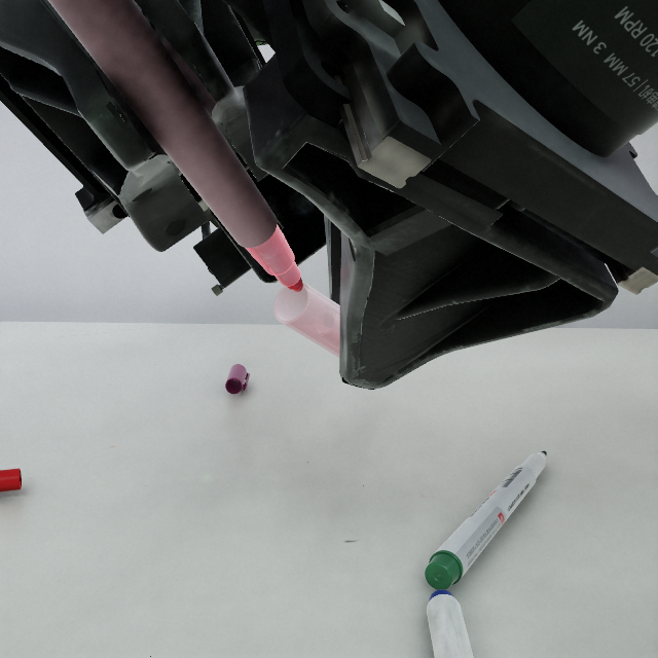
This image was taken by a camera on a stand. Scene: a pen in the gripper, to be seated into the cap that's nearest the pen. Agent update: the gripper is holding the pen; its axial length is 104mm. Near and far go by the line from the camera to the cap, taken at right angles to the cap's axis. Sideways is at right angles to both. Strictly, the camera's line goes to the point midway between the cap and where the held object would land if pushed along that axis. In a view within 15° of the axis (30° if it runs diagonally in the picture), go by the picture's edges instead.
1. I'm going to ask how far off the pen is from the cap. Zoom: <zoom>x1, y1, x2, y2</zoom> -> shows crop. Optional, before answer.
<zoom>220, 200, 390, 370</zoom>
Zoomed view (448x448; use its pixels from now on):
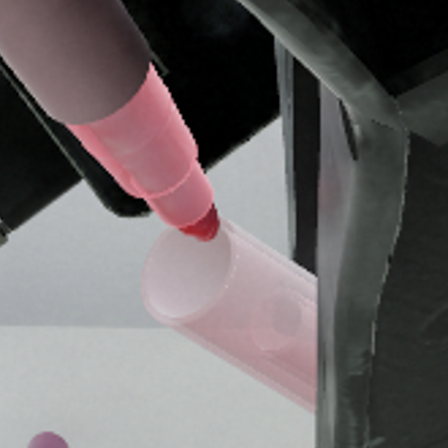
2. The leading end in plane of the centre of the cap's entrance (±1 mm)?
yes
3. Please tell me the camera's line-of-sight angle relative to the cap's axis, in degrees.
45°
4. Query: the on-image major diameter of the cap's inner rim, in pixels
105 px
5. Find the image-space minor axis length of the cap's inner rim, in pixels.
74 px
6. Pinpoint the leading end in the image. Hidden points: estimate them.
(211, 234)
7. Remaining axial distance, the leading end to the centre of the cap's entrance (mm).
1 mm
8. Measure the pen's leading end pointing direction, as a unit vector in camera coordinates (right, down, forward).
[0.37, 0.51, 0.78]
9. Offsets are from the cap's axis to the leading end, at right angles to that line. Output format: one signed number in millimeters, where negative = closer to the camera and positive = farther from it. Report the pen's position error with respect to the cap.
-1
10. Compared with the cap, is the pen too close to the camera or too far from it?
Too close
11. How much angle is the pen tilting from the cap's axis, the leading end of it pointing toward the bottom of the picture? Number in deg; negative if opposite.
14
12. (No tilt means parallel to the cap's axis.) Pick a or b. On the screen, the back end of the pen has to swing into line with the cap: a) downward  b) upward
a
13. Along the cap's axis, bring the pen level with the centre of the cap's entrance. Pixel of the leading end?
(215, 237)
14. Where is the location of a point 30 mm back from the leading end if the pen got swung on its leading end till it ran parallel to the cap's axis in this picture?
(12, 105)
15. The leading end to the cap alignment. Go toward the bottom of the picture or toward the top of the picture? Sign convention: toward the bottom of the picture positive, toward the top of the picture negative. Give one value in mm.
4
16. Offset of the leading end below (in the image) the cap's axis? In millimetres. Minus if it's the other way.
-4
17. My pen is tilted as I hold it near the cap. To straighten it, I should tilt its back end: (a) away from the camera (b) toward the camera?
a
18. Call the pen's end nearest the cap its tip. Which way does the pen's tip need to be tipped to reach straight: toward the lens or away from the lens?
Toward the lens, by 5°.
